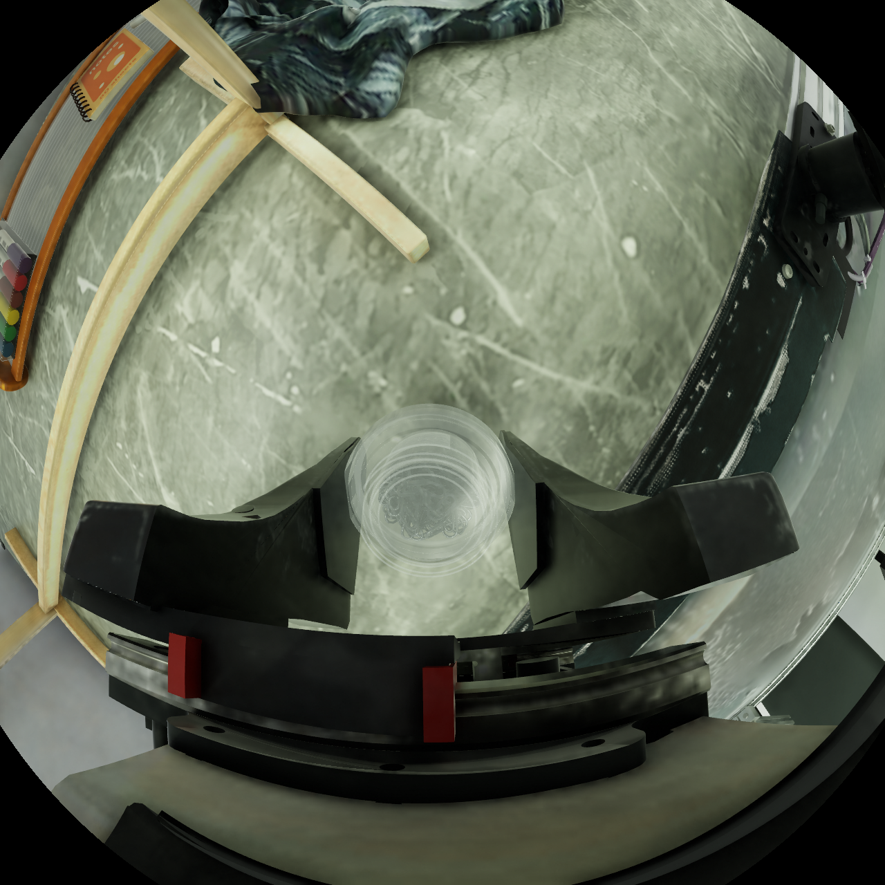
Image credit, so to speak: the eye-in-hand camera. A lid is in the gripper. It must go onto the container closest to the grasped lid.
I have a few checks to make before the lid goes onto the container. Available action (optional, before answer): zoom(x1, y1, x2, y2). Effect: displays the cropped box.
zoom(290, 300, 640, 650)
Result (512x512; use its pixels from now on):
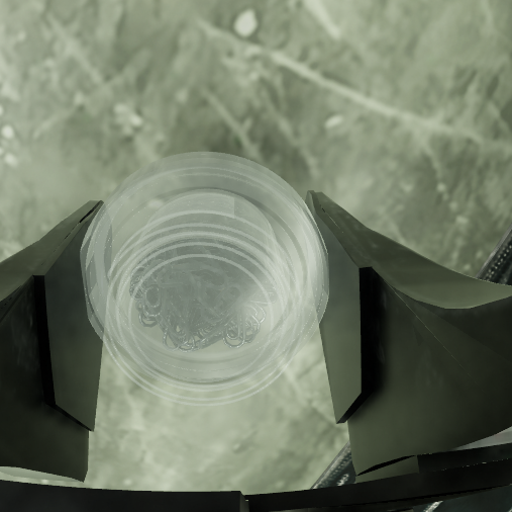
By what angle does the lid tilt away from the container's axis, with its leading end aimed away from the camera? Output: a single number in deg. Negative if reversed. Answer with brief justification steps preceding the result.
Leading end at (204, 267)
10 mm back along its center line: (203, 285)
If it were straight, that would be at (202, 283)
The difference has a component of 2.1 px farther from the camera
At about 3.94 px/mm, that's 2.1 / 3.94 = 0.5 mm
Its rear end leans asin(0.5 / 10) = 3° that way, so its leading end points closer to the camera
Final answer: -3
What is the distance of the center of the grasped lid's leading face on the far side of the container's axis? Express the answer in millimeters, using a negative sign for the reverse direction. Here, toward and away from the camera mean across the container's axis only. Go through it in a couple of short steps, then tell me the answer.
Leading end at (204, 267), container at (200, 323)
Gap along the axis ≈ 10.8 mm
Pushed straight on, it lands at (206, 251)
Its miss has a component of 72.0 px closer to the camera
Scale that way ≈ 3.3 px/mm
Offset = 72.0 / 3.3 = 21.8 mm
Final answer: -21.8
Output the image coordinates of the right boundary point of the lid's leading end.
(320, 279)
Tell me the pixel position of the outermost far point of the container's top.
(192, 392)
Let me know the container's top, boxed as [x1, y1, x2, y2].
[116, 243, 286, 392]
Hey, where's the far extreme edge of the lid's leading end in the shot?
(193, 362)
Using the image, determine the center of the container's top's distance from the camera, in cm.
15.1 cm
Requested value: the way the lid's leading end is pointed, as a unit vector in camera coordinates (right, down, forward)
[0.00, -0.33, 0.94]
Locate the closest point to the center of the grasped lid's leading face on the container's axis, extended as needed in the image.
(198, 342)
